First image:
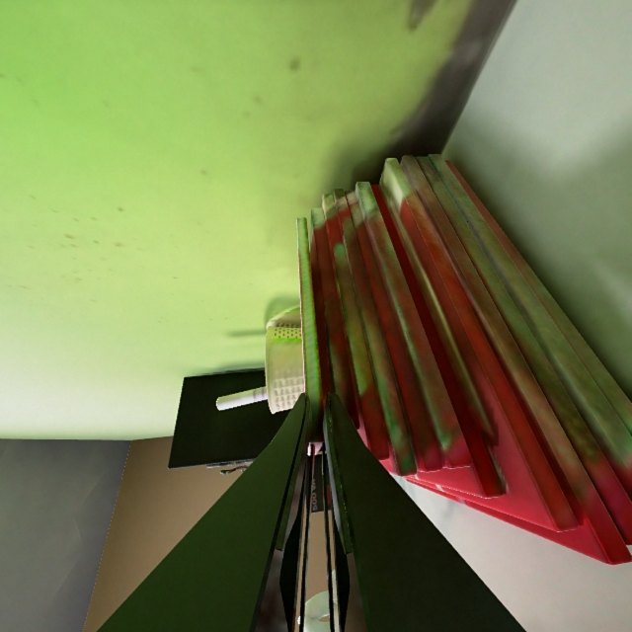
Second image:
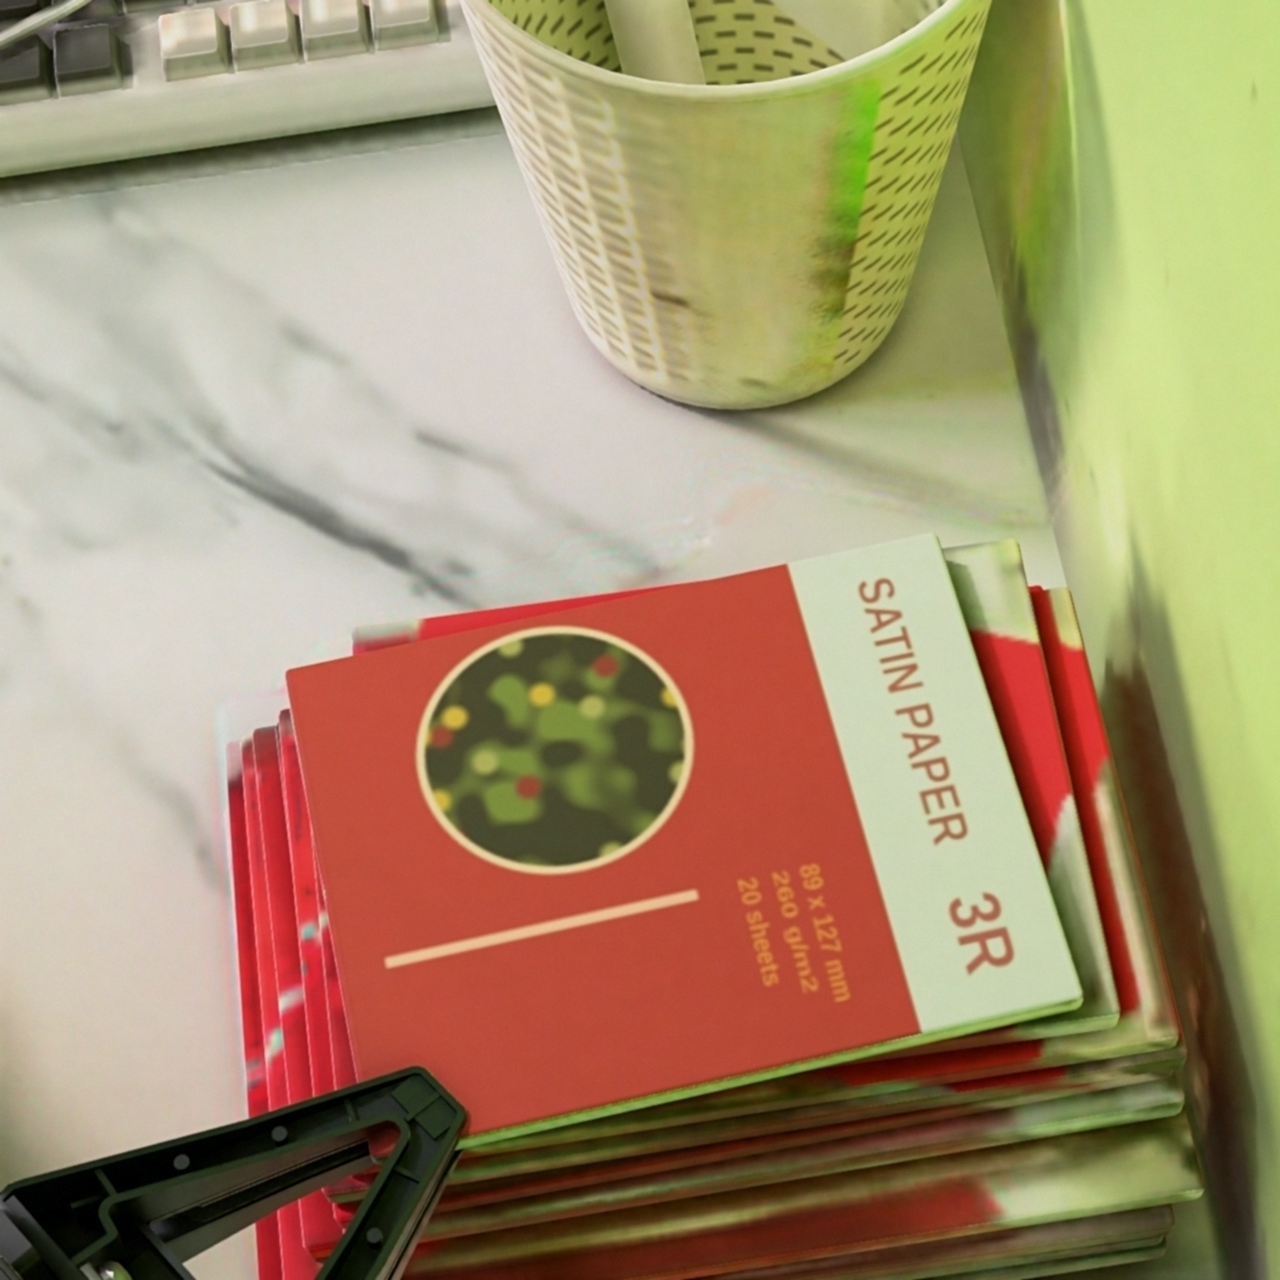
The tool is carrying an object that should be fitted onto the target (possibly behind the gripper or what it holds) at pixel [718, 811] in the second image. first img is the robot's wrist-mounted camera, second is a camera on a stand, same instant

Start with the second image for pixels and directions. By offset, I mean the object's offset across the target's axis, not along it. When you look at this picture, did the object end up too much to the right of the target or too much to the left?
left
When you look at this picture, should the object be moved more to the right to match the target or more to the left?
right
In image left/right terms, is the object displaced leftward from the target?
Yes
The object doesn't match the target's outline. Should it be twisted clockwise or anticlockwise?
clockwise
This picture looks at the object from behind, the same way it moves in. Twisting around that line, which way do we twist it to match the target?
Clockwise.
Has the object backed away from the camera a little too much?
No
